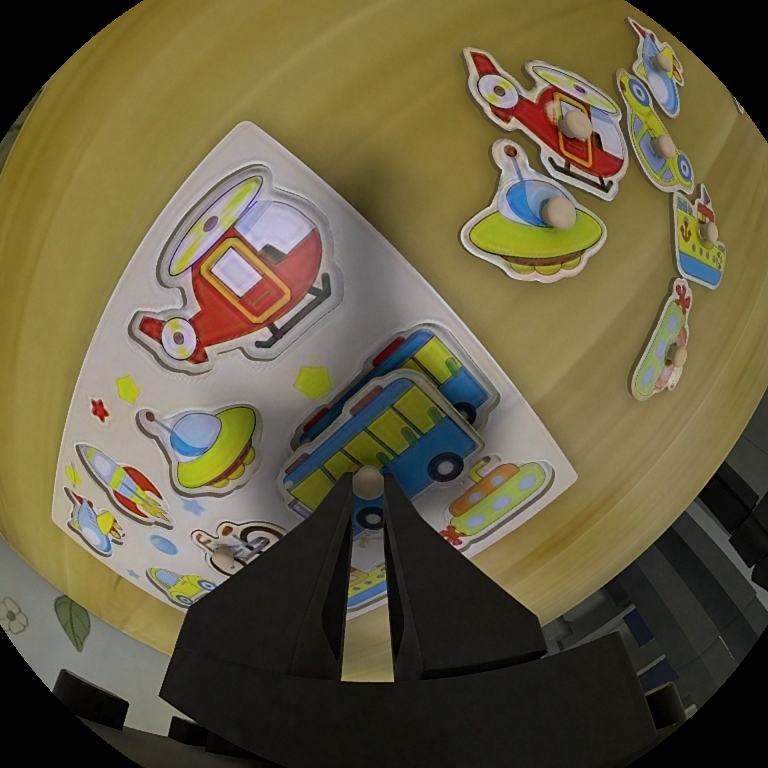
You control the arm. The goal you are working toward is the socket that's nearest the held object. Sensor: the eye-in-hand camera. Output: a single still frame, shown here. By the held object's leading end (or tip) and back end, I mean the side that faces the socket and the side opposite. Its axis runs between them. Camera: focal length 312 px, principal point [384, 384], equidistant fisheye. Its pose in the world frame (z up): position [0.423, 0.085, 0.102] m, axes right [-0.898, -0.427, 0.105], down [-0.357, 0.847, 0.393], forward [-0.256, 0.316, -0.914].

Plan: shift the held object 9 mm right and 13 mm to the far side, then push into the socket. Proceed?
No. That move goes the wrong way. Tilt the held object's back end 4.9° right and 4.7° to the far side, pivoting on its leading end. Move the held object 9 mm right and 13 mm to the near side. Then slide it straight in.
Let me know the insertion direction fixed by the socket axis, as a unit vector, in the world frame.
[0.00, 0.00, -1.00]
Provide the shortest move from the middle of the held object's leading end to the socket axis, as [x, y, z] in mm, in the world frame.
[-0.8, -15.8, 0.0]
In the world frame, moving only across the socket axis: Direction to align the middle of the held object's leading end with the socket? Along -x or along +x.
-x
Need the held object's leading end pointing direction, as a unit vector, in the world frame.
[-0.12, 0.02, -0.99]
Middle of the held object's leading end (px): [370, 471]
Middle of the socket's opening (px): [389, 433]
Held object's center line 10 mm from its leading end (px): [369, 487]
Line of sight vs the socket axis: 33.1°
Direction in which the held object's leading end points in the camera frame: [-0.01, -0.33, 0.94]
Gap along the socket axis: 4 mm
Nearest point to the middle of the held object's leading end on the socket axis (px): [390, 439]
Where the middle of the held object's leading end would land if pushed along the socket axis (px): [369, 464]
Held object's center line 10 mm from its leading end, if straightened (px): [372, 489]
